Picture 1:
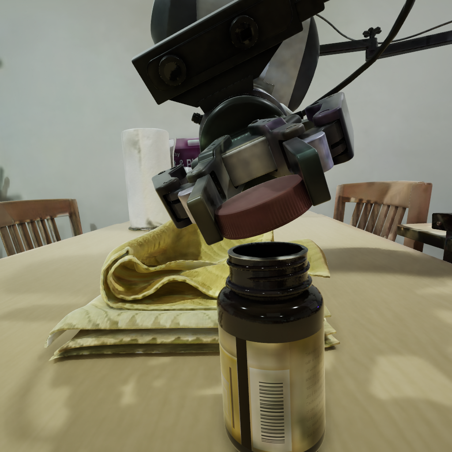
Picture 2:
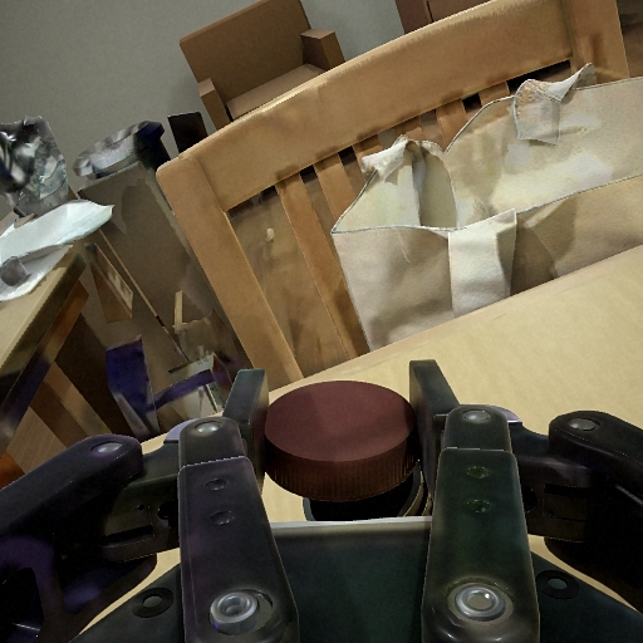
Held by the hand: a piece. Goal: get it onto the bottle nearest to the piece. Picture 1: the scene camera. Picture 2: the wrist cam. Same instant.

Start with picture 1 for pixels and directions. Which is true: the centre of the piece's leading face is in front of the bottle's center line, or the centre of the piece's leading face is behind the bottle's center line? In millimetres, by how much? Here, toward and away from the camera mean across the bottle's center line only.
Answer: 0.1 mm behind

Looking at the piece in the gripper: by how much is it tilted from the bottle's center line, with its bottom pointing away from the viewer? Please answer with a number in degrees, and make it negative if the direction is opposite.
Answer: 11

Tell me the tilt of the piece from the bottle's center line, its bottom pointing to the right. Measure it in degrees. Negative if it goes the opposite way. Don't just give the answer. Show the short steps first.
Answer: Bottom at (266, 216)
10 mm back along its center line: (257, 195)
If it were straight, that would be at (265, 192)
The difference has a component of 7.8 px to the left
At about 2.36 px/mm, that's 7.8 / 2.36 = 3.3 mm
Its top leans asin(3.3 / 10) = 19° that way, so its bottom points to the right
Answer: 19

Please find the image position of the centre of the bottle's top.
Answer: (267, 248)

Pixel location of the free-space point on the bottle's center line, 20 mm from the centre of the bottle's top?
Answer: (265, 203)

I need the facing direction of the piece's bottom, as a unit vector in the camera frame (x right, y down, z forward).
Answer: [0.40, 0.88, 0.25]

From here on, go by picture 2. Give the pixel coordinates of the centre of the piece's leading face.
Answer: (340, 450)

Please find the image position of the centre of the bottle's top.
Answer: (359, 485)

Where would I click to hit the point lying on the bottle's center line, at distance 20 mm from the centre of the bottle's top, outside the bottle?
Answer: (333, 435)

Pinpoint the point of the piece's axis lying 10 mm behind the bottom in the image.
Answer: (338, 418)

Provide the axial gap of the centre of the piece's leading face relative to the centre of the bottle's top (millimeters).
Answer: 14.5

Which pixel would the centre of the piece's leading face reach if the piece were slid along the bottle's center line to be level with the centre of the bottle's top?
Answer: (358, 485)

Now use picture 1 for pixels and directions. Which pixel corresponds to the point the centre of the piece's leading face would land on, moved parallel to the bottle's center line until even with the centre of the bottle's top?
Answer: (267, 248)

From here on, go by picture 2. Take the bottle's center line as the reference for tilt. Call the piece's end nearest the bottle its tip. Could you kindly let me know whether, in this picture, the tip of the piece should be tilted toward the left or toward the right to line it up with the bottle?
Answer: The tip should be tilted toward the right.

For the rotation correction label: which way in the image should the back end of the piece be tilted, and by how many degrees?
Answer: Left, 21°
